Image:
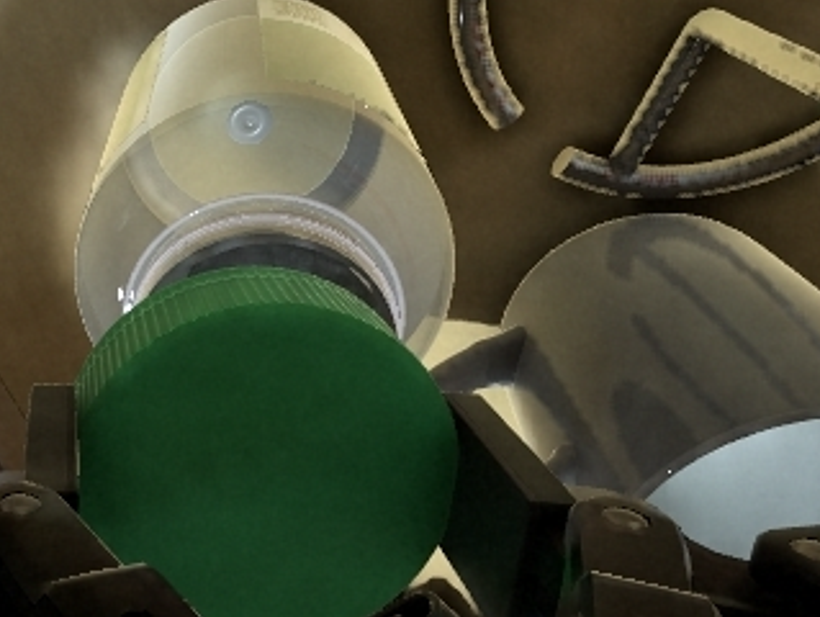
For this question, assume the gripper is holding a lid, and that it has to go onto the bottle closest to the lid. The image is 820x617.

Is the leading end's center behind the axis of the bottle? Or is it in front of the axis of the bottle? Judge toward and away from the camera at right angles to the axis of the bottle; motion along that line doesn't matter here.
Behind
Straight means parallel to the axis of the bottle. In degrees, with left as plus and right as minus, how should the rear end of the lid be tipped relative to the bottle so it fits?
+10°
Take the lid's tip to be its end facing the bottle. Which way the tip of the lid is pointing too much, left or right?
It points too much to the left.
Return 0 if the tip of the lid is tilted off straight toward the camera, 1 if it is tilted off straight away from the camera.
1
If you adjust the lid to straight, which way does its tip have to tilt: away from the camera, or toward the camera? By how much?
Toward the camera, 7 degrees
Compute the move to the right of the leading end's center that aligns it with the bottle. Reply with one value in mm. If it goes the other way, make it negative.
+4.0
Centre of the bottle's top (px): [261, 353]
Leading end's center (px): [241, 435]
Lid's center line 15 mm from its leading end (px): [258, 478]
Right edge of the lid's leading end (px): [420, 420]
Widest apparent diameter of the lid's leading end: 358 px
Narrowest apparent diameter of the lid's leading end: 316 px
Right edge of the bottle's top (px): [400, 349]
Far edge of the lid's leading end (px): [250, 585]
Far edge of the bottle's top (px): [264, 462]
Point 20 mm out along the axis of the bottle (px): [264, 410]
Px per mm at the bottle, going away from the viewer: 4.7
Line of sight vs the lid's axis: 27°
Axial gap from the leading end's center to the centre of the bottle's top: 25.6 mm
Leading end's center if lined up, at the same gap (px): [265, 428]
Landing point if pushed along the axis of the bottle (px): [240, 360]
